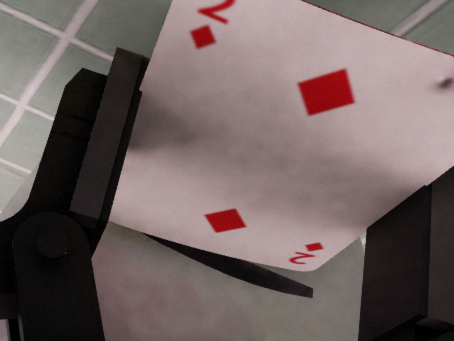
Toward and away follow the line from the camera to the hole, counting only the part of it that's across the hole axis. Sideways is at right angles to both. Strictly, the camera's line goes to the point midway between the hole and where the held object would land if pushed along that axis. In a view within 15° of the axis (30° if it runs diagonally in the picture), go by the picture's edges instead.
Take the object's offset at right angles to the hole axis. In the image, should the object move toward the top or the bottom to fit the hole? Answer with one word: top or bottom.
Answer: bottom
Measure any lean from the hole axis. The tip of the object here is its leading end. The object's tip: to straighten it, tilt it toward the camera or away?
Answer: Toward, by 9.8°.
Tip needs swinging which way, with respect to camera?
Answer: Toward the camera.
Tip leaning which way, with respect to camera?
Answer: Away from the camera.
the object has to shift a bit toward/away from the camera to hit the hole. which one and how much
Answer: away, 8.0 mm
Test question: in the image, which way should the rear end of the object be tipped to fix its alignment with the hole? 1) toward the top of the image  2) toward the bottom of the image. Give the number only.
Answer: 2
